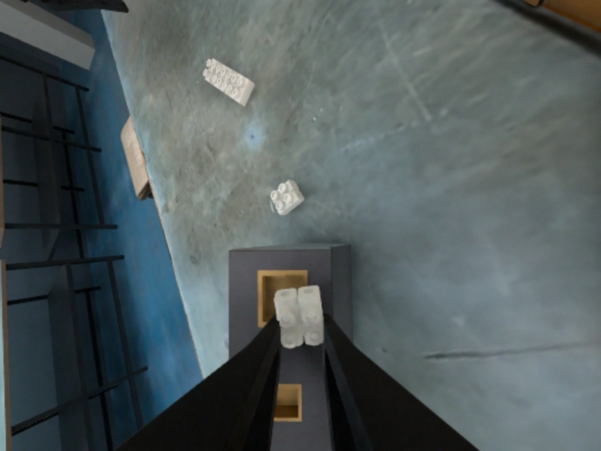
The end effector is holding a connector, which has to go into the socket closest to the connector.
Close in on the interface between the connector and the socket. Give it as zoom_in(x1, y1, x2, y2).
zoom_in(250, 240, 380, 370)
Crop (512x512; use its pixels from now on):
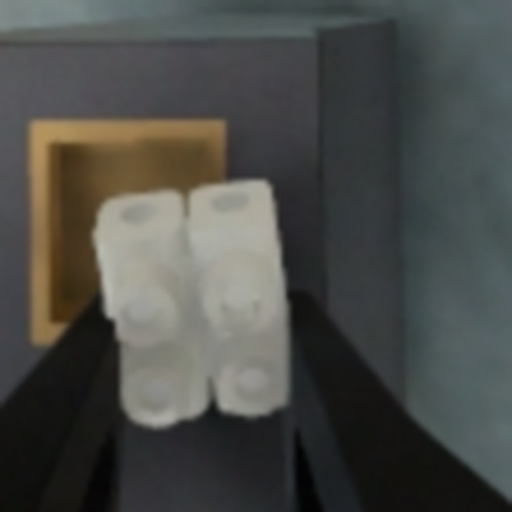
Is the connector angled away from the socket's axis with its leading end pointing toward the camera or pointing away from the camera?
Toward
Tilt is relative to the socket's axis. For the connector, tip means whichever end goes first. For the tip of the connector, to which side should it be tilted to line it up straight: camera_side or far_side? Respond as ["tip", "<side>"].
["tip", "far_side"]
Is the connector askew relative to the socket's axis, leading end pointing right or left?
Left
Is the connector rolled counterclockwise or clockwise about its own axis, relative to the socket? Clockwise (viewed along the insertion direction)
Counterclockwise
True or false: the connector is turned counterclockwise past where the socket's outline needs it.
True
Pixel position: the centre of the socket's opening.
(128, 231)
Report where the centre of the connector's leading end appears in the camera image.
(199, 273)
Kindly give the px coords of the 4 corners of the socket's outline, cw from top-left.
(47, 141), (206, 140), (209, 323), (49, 323)
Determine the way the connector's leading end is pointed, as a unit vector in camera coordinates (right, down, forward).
[0.02, -0.22, 0.98]
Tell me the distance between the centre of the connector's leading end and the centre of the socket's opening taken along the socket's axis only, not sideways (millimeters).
9.5 mm
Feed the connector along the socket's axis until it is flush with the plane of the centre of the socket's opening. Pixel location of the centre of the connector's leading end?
(201, 250)
